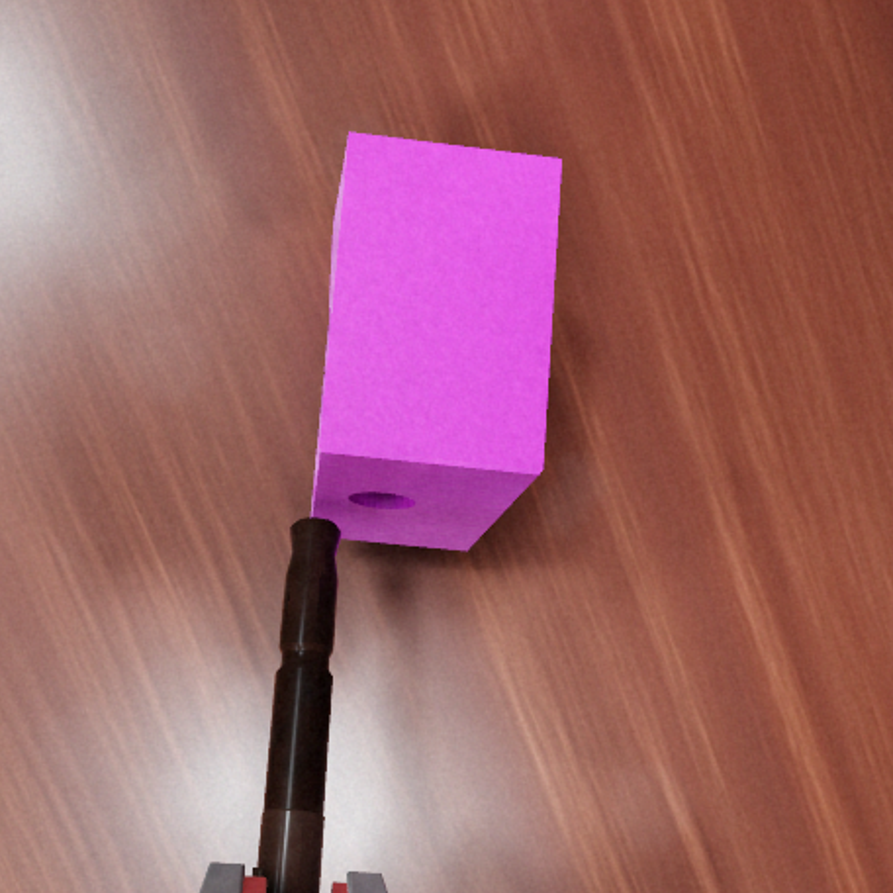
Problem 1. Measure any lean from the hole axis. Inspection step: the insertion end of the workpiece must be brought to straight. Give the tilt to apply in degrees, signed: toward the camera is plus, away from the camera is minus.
10.8°
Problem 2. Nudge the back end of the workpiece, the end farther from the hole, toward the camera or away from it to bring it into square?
Away from it
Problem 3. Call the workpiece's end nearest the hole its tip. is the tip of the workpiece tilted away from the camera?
yes
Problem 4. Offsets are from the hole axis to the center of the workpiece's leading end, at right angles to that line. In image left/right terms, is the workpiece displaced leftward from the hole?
Yes
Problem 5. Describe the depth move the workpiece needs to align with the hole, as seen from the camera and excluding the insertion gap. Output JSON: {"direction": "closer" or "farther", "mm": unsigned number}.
{"direction": "closer", "mm": 6.5}
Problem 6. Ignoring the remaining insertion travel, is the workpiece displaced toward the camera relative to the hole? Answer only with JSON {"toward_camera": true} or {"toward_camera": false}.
{"toward_camera": false}
